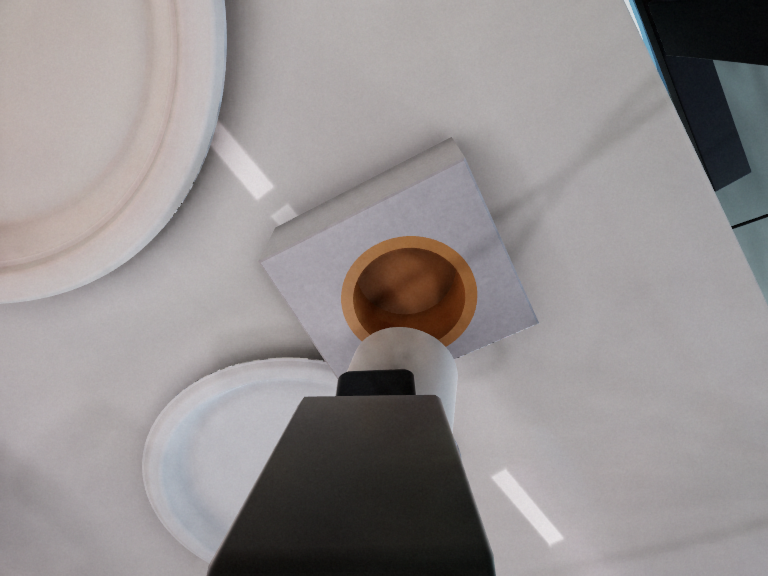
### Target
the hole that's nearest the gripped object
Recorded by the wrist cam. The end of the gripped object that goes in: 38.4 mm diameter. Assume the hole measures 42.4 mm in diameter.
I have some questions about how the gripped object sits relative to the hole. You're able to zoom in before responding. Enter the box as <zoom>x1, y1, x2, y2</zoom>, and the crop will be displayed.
<zoom>260, 180, 540, 460</zoom>
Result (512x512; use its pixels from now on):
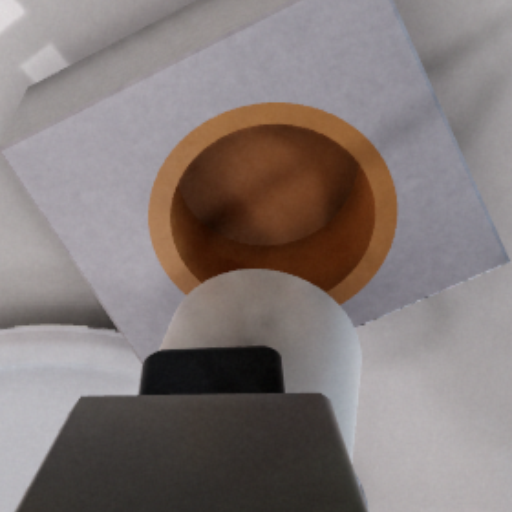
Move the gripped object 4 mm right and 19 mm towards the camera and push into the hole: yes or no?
No. Swing the gripped object's rear end 11° right, pivoting on its leading end. Then make that move, and push it straight in.
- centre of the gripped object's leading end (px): (264, 350)
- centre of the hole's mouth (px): (272, 219)
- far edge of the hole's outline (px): (280, 306)
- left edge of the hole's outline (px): (170, 228)
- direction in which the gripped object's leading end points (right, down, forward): [0.18, -0.43, 0.88]
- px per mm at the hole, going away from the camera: 4.3
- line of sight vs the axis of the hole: 27°
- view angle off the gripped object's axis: 35°
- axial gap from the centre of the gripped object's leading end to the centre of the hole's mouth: 20 mm
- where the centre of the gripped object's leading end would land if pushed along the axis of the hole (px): (260, 298)
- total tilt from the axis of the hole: 11°
